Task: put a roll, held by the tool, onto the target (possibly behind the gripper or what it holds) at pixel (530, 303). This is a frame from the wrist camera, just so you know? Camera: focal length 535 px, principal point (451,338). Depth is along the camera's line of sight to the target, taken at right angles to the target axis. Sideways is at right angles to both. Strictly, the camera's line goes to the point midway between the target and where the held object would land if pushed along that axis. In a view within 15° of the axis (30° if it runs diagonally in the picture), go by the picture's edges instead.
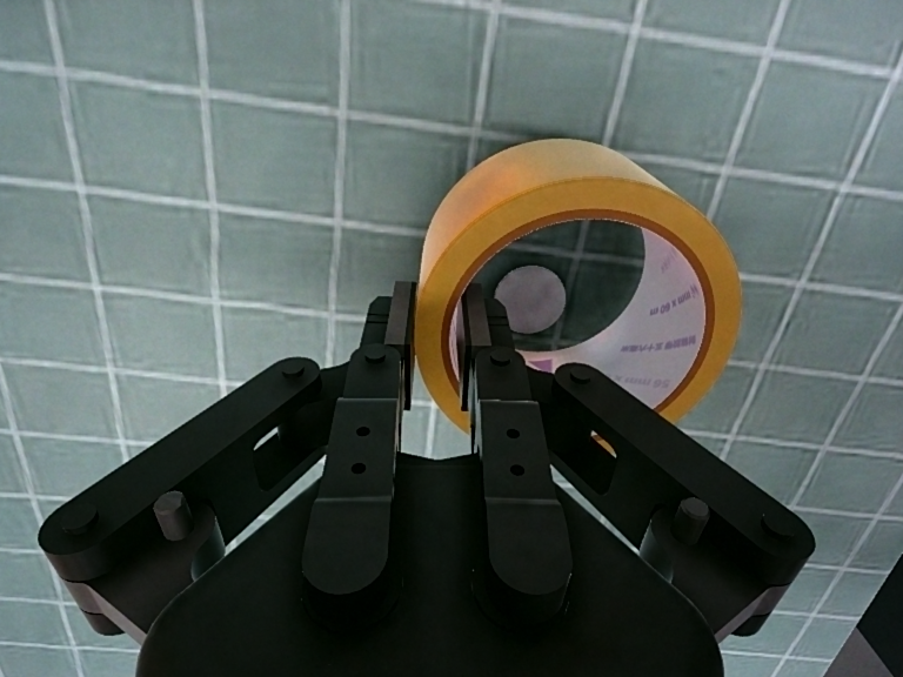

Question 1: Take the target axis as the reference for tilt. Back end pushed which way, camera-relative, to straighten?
Toward the camera.

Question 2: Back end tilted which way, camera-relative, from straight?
Away from the camera.

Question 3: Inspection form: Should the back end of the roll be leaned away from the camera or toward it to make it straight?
The back end should be leaned 3° toward the camera.

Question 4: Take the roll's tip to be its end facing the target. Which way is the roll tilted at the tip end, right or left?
Right

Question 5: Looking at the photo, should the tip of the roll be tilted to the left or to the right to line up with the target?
To the left.

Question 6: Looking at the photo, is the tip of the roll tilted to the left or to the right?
To the right.

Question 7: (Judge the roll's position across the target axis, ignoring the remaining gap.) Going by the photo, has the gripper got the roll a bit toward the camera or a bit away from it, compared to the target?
A bit toward the camera, 12 mm.

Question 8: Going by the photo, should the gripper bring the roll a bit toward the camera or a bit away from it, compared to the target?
A bit away from the camera, 12 mm.

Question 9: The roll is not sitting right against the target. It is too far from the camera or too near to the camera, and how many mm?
Too near to the camera, by 12 mm.

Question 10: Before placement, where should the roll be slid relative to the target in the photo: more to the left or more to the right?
It should be slid more to the left.

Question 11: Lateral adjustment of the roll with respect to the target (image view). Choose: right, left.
Left

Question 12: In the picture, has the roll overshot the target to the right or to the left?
It has overshot to the right.
